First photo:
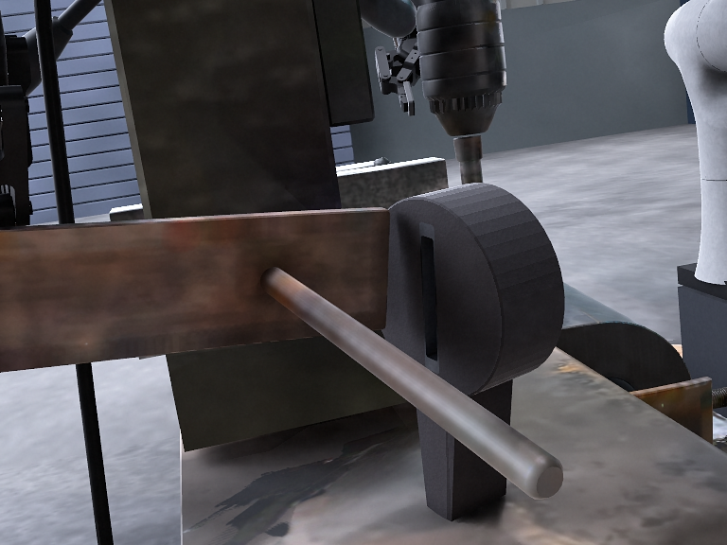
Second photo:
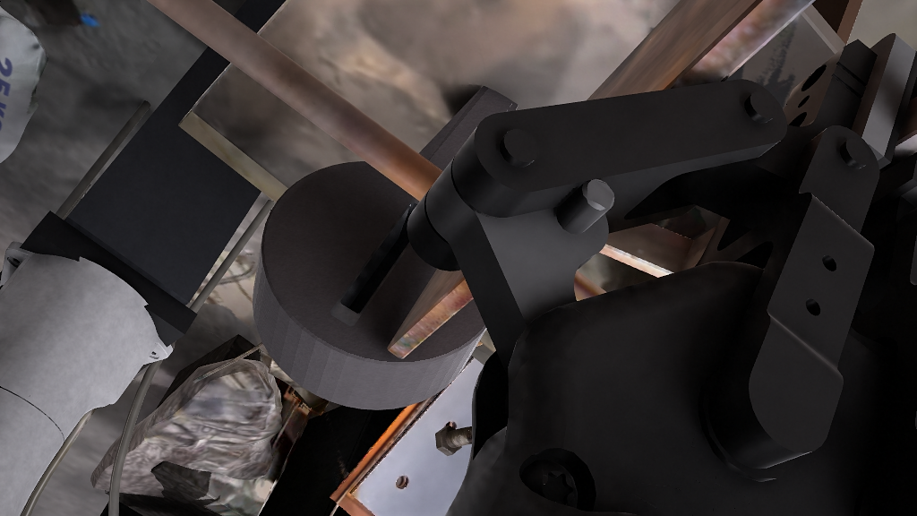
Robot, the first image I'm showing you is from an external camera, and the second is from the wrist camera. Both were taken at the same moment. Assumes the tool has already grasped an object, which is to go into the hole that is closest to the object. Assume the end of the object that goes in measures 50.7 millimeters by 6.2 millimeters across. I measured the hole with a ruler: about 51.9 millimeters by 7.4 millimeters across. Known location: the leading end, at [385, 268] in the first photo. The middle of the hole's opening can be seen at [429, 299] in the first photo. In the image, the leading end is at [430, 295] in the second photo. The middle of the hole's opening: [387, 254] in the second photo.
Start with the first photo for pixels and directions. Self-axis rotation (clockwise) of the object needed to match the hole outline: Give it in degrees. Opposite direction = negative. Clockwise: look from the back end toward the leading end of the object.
0
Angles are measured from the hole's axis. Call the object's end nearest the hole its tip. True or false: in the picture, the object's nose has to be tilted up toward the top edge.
True
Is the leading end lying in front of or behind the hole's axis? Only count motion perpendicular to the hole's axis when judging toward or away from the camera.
Behind
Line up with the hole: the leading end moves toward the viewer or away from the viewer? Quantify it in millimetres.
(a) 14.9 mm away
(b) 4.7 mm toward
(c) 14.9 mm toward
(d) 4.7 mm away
c
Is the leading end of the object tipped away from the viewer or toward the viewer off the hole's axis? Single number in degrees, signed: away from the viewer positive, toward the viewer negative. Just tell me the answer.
-7
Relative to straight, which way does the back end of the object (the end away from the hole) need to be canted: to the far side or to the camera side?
Camera side
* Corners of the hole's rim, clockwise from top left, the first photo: [420, 235], [433, 238], [437, 361], [426, 356]
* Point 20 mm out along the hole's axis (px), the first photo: [390, 311]
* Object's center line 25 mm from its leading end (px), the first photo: [330, 273]
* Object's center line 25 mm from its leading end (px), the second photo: [459, 266]
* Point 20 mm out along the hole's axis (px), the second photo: [400, 219]
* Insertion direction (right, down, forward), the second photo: [-0.27, 0.56, 0.78]
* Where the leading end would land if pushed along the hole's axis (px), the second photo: [426, 304]
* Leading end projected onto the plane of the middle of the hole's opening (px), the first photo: [396, 265]
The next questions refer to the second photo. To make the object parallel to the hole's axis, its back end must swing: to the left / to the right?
Left
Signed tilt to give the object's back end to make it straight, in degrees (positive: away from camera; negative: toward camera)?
+8°
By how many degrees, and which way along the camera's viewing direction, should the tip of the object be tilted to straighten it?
8° toward the camera
